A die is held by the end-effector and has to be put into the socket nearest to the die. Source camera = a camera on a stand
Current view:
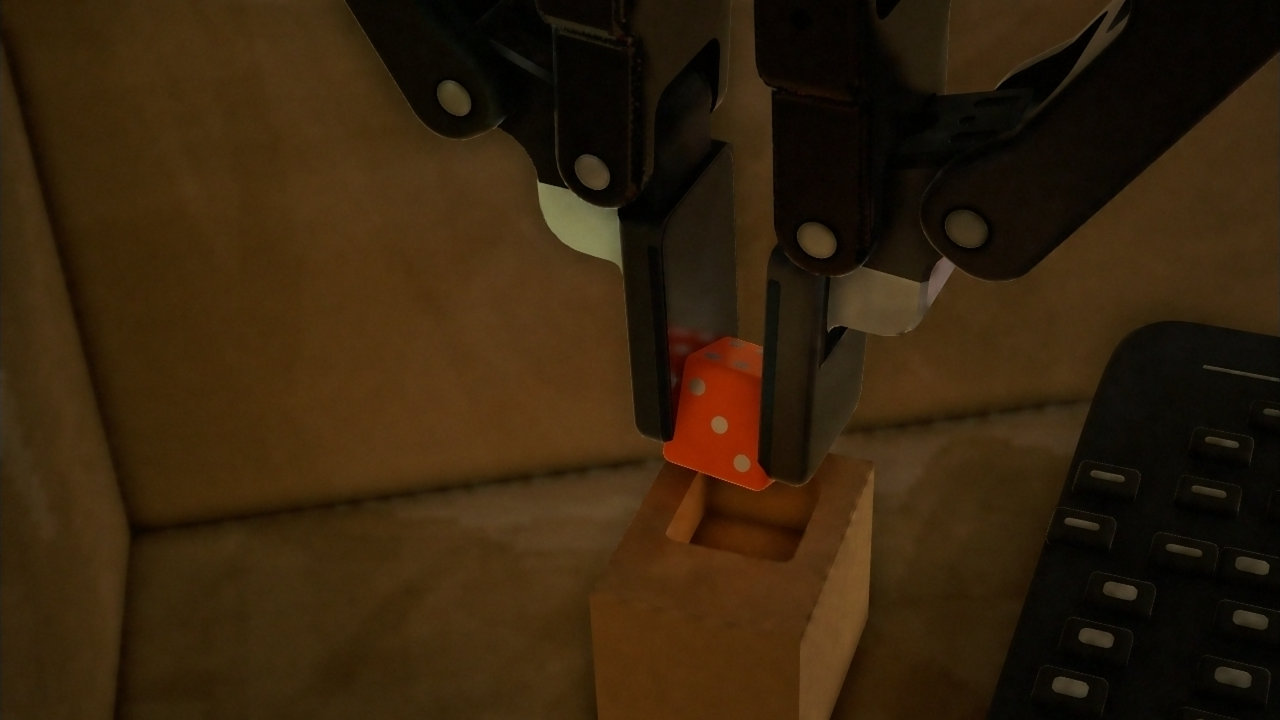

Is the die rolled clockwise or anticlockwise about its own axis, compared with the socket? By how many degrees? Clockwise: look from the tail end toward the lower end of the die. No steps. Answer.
7° clockwise

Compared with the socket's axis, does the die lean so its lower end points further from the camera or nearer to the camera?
Nearer

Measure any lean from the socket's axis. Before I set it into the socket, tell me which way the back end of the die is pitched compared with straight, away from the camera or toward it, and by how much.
Away from the camera by 17°

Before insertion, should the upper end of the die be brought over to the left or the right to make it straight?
left

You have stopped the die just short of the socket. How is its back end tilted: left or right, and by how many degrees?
Right, 11°

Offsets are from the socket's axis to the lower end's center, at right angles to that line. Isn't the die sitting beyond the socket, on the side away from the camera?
Yes

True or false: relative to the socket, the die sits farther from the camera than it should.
True
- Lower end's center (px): (731, 463)
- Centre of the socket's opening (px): (745, 510)
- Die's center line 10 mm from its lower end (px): (745, 395)
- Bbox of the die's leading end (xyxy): [657, 434, 802, 496]
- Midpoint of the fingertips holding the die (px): (748, 418)
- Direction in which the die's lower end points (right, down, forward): [-0.17, 0.94, 0.30]
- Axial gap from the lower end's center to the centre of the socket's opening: 4.1 mm
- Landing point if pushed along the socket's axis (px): (731, 487)
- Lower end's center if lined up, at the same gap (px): (745, 486)
